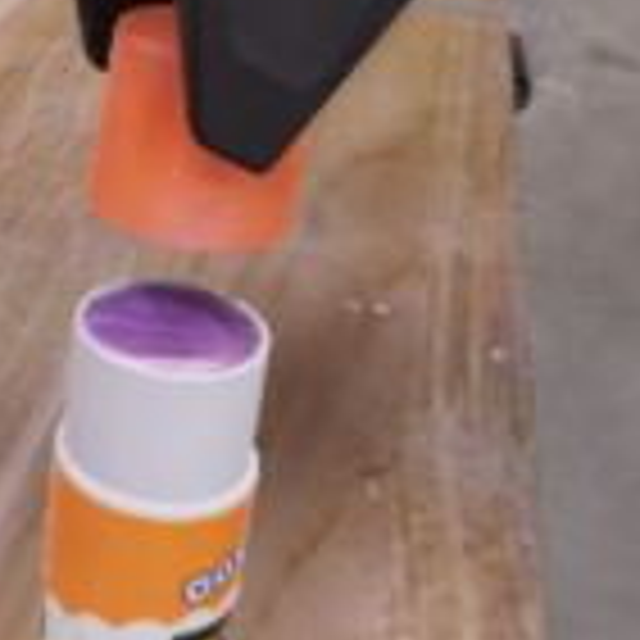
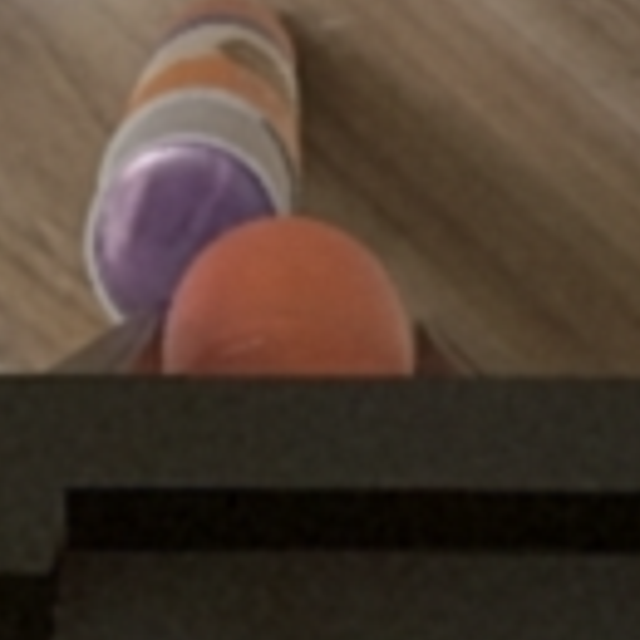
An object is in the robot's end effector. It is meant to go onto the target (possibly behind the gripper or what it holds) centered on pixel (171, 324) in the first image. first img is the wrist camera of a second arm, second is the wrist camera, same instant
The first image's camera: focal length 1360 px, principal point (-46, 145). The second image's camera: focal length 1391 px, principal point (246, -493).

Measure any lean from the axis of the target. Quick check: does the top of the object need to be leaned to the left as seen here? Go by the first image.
Yes.
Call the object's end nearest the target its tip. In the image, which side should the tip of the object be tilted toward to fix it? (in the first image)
Right
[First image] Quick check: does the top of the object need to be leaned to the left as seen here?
Yes.
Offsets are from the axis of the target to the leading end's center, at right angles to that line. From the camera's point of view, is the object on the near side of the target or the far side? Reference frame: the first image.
The far side.
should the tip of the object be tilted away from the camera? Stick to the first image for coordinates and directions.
yes
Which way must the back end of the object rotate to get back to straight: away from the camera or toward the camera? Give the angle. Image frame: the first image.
Toward the camera, 3°
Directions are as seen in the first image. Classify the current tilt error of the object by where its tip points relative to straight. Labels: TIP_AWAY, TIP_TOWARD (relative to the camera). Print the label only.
TIP_TOWARD
